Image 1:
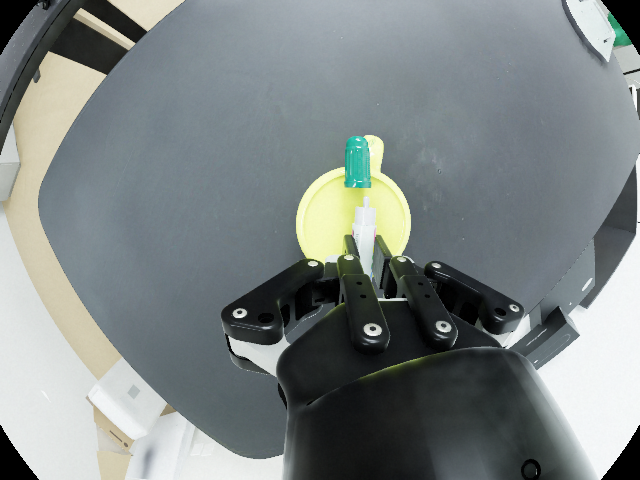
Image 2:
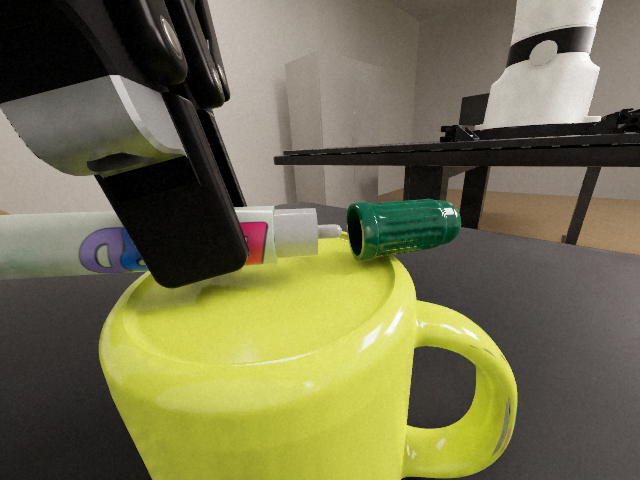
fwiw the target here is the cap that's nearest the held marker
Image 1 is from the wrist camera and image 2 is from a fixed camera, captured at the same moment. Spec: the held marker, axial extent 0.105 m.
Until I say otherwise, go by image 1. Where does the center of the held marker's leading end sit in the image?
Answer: (366, 196)
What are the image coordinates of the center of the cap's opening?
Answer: (357, 187)
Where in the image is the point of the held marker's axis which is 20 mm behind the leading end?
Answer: (364, 226)
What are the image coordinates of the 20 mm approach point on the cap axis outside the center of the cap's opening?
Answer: (357, 217)
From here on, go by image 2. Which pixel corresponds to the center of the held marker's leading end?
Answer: (342, 231)
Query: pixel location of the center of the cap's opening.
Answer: (354, 232)
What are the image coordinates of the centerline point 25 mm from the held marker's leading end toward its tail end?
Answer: (253, 235)
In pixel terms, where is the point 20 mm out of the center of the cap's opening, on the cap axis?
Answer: (290, 239)
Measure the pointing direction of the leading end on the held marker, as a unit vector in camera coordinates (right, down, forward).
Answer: [0.99, -0.05, 0.10]
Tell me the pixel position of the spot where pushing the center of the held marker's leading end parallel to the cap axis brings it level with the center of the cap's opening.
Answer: (360, 229)
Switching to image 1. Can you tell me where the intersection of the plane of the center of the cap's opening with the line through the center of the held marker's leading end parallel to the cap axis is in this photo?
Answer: (366, 187)
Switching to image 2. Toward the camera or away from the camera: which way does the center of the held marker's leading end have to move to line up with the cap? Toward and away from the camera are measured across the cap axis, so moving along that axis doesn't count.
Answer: away
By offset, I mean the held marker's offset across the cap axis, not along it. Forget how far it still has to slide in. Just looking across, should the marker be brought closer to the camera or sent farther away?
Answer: farther away
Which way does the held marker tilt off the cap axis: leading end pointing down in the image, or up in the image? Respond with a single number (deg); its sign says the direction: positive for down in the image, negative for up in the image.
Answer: 4
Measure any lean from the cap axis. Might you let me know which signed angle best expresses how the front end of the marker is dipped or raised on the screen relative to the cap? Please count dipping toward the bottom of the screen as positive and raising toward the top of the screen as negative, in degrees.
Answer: +4°
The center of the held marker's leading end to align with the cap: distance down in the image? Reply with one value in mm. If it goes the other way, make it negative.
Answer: 0.8
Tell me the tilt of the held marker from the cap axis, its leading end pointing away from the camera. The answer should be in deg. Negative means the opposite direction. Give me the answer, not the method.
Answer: -2
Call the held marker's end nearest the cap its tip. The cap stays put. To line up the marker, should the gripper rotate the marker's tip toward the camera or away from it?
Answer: Rotate the tip 2° away from the camera.
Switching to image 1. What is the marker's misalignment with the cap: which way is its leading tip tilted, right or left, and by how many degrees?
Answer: Right, 3 degrees
